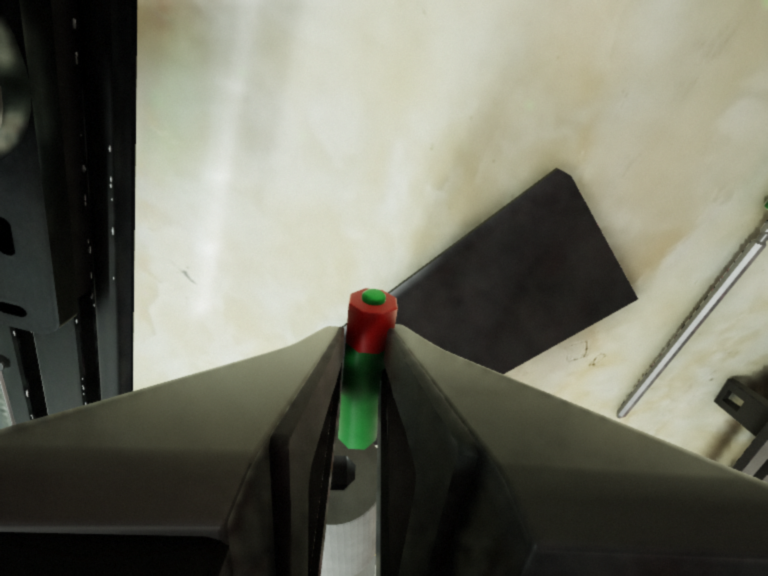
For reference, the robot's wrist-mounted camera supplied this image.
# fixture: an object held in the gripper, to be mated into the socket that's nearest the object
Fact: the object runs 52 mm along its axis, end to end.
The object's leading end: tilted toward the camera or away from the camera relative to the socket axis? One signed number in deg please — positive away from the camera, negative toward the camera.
-1
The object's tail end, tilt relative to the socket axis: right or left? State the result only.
right
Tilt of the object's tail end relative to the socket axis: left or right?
right
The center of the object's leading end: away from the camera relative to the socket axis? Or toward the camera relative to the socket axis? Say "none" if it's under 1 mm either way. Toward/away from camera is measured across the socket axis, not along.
toward
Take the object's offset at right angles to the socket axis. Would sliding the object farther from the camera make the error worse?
No
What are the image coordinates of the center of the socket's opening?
x=337, y=472
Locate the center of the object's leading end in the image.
x=357, y=433
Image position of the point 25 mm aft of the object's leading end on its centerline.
x=364, y=375
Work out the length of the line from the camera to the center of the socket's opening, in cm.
14.1 cm
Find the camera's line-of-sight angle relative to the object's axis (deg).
38°
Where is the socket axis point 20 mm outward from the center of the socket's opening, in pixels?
x=336, y=437
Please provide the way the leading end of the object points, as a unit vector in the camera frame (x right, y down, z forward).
[-0.12, 0.87, 0.47]
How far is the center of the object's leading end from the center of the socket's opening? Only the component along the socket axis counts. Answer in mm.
27.3 mm
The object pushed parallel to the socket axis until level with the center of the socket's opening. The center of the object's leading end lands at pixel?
x=357, y=481
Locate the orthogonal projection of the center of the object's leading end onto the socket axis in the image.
x=335, y=423
